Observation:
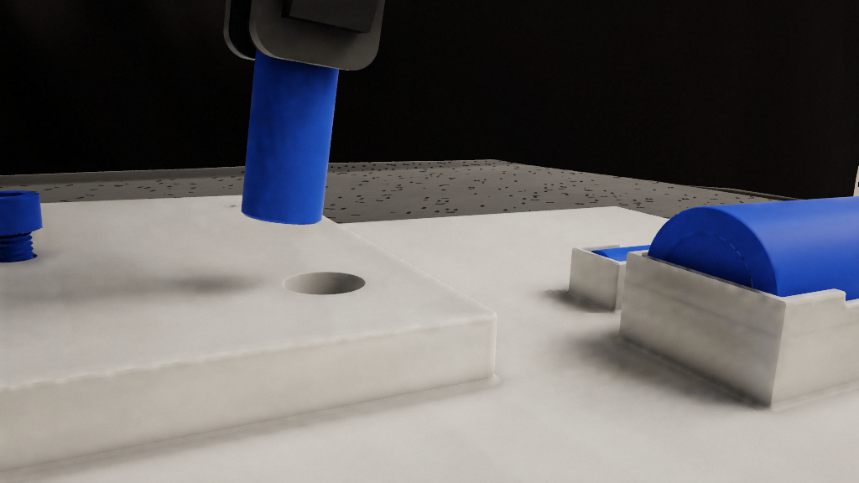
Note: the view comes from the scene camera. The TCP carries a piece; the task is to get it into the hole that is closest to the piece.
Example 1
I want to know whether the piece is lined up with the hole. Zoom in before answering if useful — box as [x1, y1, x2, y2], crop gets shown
[100, 0, 490, 390]
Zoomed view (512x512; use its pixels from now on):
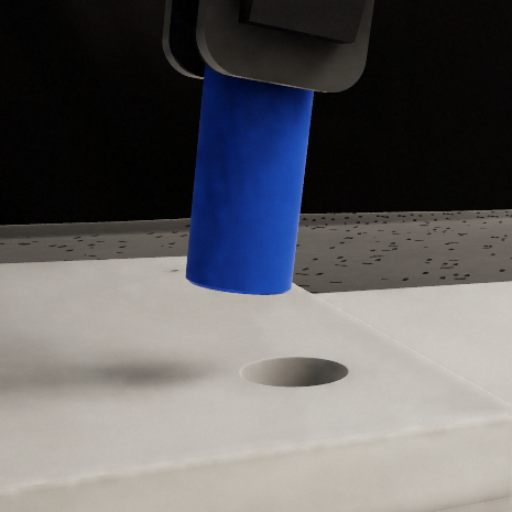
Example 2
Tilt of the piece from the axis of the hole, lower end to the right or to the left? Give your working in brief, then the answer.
Lower end at x=238, y=285
20 mm back along its center line: x=252, y=152
If it were straight, that would be at x=236, y=150
The difference has a component of 15.8 px to the right
At about 6.96 px/mm, that's 15.8 / 6.96 = 2.3 mm
Its upper end leans asin(2.3 / 20) = 7° that way, so its lower end points to the left
Answer: Left
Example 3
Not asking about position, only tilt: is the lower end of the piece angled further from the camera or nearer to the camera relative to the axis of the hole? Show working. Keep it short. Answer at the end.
If it were straight, the piece would be seen about 79° from end-on
It's seen about 81° from end-on
Its upper end leans 81 - 79 = 2° further from the camera, so its lower end points nearer to the camera
Answer: Nearer
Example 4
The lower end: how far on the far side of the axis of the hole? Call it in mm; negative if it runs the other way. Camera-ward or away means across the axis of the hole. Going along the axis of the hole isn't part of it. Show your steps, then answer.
Lower end at x=238, y=285, hole at x=294, y=370
Gap along the axis ≈ 14.3 mm
Pushed straight in, it lands at x=240, y=375
Its miss has a component of 4.3 px nearer to the camera
Scale that way ≈ 1.81 px/mm
Offset = 4.3 / 1.81 = 2.4 mm
Answer: -2.4
